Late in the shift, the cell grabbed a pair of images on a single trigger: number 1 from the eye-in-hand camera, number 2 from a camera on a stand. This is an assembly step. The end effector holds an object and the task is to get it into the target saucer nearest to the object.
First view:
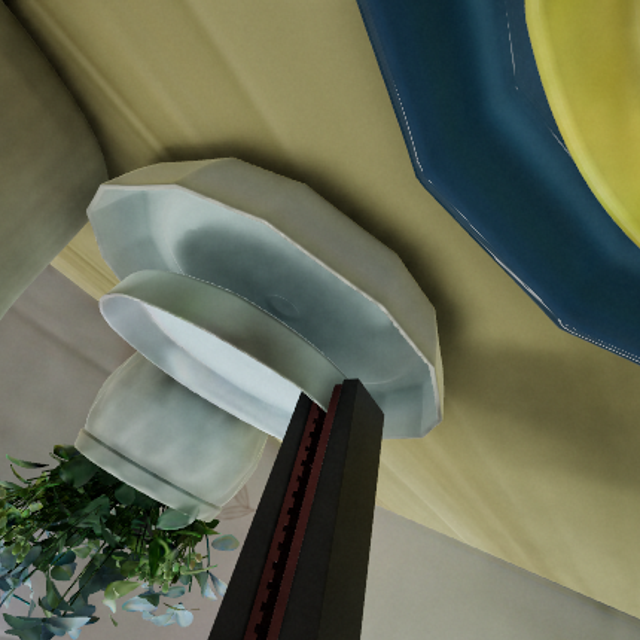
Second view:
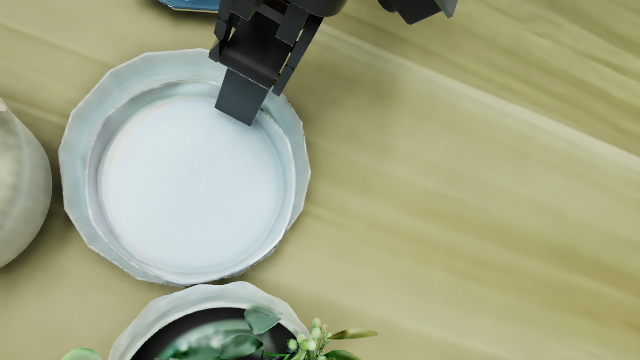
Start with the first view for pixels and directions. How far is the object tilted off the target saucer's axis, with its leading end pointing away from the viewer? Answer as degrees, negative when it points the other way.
-0.5
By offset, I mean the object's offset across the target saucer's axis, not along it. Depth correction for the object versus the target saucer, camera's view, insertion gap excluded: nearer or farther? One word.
nearer
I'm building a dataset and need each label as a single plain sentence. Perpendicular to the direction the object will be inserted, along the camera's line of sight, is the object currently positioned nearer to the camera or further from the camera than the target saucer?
It is positioned further from the camera.
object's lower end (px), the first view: (249, 356)
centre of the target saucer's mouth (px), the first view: (258, 345)
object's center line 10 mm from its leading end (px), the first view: (236, 376)
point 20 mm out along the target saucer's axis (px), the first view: (229, 389)
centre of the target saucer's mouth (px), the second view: (191, 162)
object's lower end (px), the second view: (194, 182)
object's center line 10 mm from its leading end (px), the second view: (195, 180)
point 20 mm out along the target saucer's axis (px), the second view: (191, 155)
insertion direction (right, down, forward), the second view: [-0.24, 0.16, 0.96]
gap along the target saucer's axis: 1.6 mm
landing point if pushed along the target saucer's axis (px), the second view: (194, 183)
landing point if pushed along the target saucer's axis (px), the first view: (251, 352)
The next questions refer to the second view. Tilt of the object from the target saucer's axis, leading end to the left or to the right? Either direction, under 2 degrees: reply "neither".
neither
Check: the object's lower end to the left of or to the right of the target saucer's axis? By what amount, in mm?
2.2 mm right
